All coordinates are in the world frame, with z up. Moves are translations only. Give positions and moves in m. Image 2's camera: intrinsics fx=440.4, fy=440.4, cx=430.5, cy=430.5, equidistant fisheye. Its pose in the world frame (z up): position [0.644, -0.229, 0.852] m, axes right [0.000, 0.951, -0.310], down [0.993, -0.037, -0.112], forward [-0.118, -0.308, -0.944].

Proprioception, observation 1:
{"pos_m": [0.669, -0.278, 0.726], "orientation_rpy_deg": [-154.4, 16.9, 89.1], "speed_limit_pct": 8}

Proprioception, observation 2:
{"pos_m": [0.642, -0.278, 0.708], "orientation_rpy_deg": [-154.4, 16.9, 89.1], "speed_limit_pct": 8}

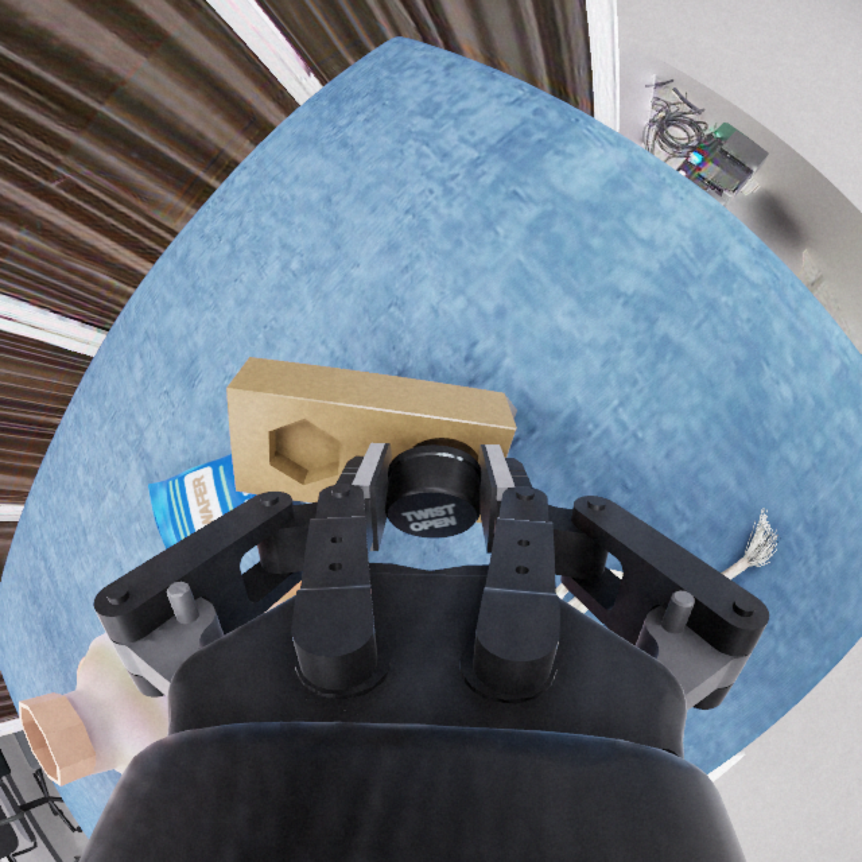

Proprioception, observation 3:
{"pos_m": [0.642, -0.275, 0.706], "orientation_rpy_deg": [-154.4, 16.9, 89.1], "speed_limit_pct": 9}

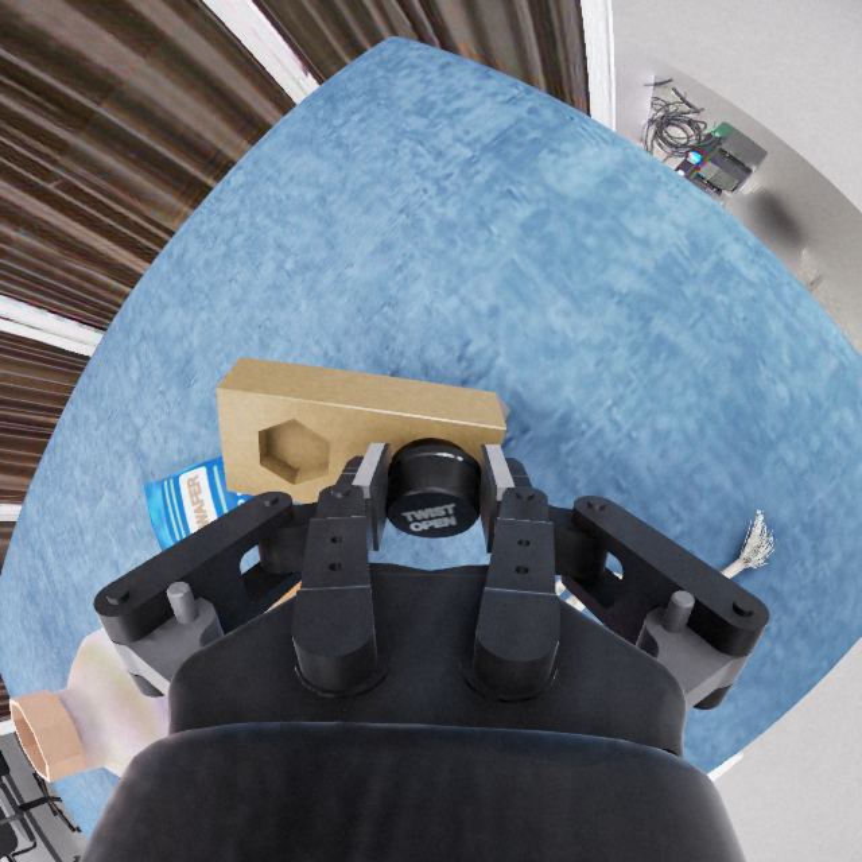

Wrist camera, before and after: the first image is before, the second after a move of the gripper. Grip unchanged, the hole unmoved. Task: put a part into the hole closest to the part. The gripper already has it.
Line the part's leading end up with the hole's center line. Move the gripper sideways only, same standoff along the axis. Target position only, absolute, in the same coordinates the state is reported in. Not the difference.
[0.652, -0.279, 0.698]
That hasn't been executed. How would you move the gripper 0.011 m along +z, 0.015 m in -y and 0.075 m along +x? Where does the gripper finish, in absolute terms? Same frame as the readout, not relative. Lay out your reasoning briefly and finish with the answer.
Now at [0.642, -0.275, 0.706]
Move by [0.075, -0.015, 0.011]
x: 0.642 + 0.075 = 0.717
y: -0.275 - 0.015 = -0.290
z: 0.706 + 0.011 = 0.717
=> [0.717, -0.290, 0.717]
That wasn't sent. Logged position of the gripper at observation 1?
[0.669, -0.278, 0.726]
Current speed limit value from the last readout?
9%
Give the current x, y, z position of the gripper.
[0.642, -0.275, 0.706]
